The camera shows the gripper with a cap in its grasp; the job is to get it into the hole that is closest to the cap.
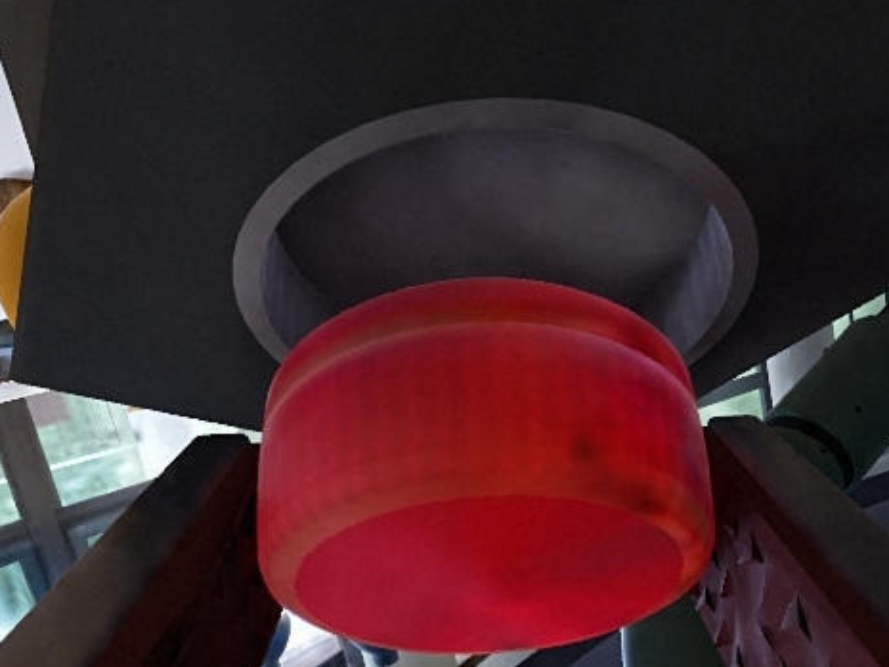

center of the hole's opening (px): (499, 313)
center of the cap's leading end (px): (483, 428)
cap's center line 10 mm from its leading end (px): (488, 517)
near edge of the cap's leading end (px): (471, 273)
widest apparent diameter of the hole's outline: 474 px
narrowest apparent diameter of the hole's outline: 291 px
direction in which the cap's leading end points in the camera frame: [-0.07, -0.84, 0.53]
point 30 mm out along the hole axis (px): (519, 634)
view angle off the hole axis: 55°
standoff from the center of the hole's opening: 7.9 mm
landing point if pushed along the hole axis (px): (480, 360)
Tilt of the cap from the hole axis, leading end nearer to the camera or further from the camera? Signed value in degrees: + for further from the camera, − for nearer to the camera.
+8
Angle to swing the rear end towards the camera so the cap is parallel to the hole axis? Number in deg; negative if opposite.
-8
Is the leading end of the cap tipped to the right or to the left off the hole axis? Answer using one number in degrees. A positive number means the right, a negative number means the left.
0
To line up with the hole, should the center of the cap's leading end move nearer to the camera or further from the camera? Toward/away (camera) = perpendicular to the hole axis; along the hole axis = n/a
nearer
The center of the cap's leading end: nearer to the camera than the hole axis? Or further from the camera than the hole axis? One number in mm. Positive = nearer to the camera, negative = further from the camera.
-8.2
